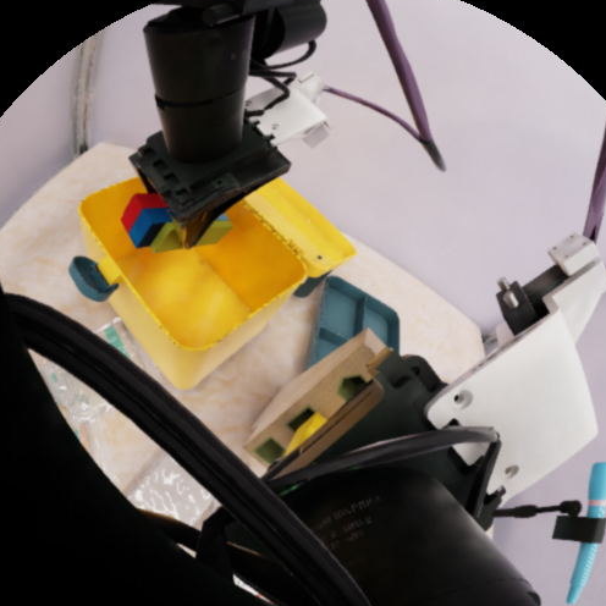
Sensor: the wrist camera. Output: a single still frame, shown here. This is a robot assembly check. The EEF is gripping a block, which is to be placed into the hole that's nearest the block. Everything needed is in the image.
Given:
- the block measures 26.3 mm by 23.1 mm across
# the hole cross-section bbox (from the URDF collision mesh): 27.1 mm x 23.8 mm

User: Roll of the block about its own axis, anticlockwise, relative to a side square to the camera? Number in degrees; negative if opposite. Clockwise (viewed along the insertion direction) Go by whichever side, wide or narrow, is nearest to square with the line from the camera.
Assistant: -23
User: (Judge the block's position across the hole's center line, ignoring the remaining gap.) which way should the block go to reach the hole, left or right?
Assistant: left
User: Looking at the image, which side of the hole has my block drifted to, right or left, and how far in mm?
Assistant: Right, 7.7 mm
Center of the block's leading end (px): (317, 429)
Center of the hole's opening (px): (308, 426)
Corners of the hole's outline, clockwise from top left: (287, 424), (308, 407), (330, 427), (308, 443)
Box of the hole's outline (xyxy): [287, 407, 330, 443]
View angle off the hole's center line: 39°
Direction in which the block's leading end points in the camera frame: [0.25, -0.40, 0.88]
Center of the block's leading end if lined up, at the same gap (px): (308, 426)
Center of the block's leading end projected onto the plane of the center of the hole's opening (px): (317, 429)
